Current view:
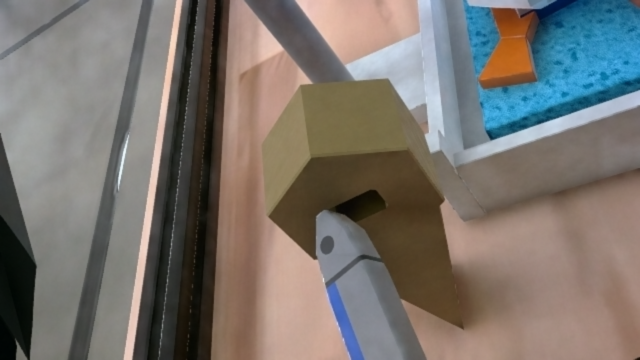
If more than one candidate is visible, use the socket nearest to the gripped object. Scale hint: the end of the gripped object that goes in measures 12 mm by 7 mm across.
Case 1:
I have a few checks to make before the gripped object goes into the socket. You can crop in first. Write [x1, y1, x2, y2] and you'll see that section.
[180, 60, 480, 360]
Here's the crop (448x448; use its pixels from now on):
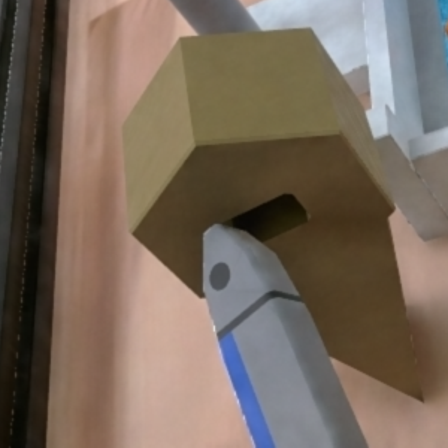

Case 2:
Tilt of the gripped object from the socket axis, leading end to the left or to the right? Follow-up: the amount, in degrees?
11 degrees left

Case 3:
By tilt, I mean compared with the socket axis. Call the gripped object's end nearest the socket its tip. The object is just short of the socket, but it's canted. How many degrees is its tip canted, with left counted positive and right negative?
+11°
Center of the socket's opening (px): [264, 222]
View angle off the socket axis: 49 degrees
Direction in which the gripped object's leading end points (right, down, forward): [-0.31, -0.76, 0.57]

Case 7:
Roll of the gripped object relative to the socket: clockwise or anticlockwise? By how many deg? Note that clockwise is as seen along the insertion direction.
18 degrees anticlockwise

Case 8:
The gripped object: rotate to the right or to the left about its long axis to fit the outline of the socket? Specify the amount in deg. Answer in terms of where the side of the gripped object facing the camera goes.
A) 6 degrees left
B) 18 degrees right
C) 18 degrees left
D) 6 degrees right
B

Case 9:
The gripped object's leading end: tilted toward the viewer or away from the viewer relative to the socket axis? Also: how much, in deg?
8 degrees toward

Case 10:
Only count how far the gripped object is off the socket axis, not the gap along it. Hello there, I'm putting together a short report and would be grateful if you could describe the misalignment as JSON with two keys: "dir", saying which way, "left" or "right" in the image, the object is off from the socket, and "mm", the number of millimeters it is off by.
{"dir": "left", "mm": 6.1}

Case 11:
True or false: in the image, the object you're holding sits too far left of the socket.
True
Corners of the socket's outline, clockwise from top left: [214, 226], [290, 190], [313, 219], [239, 253]
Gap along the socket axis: 3.0 mm
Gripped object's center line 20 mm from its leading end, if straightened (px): [240, 346]
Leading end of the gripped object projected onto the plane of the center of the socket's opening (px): [221, 216]
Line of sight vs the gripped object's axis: 58 degrees

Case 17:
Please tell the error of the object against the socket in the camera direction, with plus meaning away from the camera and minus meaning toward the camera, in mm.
-3.1 mm

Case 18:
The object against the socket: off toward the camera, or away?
toward the camera
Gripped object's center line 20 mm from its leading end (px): [271, 349]
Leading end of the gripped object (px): [223, 231]

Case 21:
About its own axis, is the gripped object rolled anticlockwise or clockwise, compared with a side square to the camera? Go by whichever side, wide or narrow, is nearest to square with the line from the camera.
Anticlockwise
